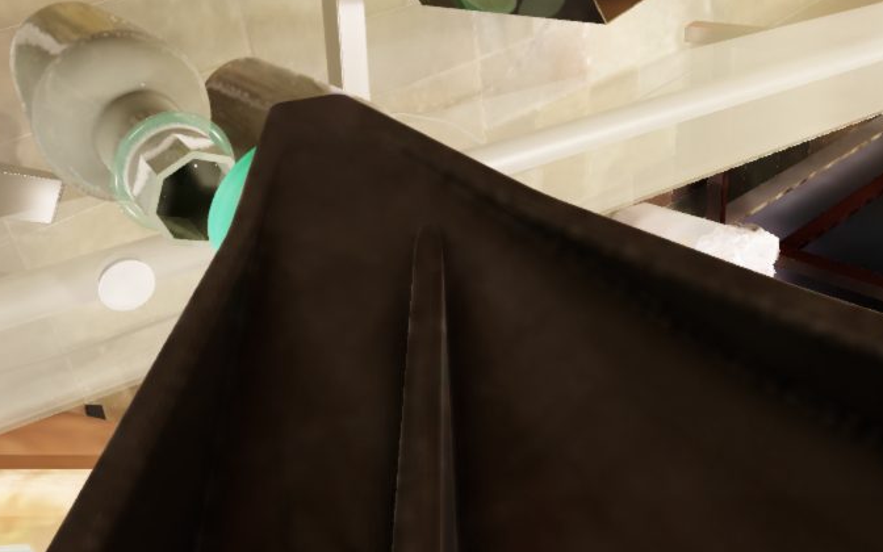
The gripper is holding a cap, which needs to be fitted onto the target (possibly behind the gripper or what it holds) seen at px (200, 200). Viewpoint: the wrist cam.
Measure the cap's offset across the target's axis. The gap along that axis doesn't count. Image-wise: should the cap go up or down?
Down

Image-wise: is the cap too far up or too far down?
Too far up

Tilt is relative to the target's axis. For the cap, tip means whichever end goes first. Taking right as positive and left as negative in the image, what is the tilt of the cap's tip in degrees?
-10°

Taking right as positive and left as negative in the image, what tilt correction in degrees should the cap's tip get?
10°

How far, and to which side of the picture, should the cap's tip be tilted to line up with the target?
10° to the right

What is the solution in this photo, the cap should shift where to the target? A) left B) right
A

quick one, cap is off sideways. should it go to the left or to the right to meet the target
to the left

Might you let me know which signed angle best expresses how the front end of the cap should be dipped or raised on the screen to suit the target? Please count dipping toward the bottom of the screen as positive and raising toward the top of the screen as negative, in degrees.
+12°

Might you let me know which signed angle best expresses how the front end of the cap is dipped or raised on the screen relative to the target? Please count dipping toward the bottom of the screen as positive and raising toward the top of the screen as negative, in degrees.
-12°
